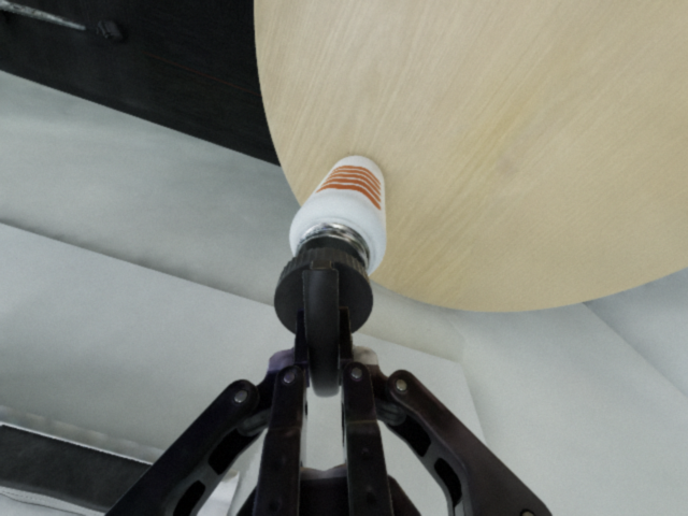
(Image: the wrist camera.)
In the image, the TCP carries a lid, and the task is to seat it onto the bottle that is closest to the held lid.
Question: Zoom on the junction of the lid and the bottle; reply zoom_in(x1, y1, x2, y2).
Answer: zoom_in(240, 200, 440, 400)
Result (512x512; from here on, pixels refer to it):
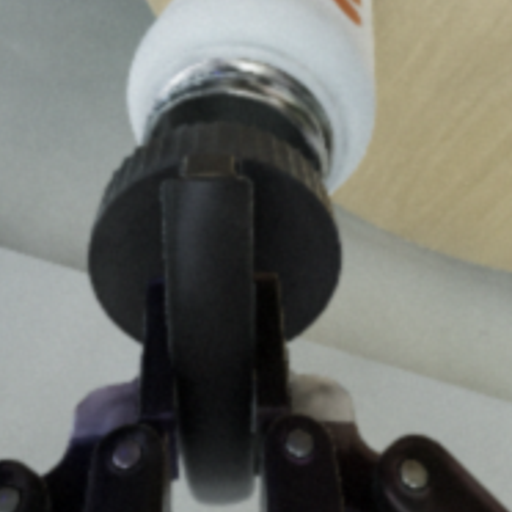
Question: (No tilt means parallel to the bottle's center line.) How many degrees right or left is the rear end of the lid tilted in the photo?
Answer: 9° right.
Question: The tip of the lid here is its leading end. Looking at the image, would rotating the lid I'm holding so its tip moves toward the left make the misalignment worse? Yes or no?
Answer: Yes
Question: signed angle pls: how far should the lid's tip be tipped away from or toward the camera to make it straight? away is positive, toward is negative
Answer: -10°
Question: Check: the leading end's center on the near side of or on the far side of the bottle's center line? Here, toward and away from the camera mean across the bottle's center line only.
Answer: far side
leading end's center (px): (217, 226)
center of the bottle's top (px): (230, 171)
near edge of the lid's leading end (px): (246, 122)
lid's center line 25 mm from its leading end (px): (217, 280)
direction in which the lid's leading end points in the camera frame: [-0.07, -0.44, 0.90]
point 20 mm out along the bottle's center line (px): (217, 211)
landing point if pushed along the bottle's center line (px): (227, 193)
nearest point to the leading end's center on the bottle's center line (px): (219, 203)
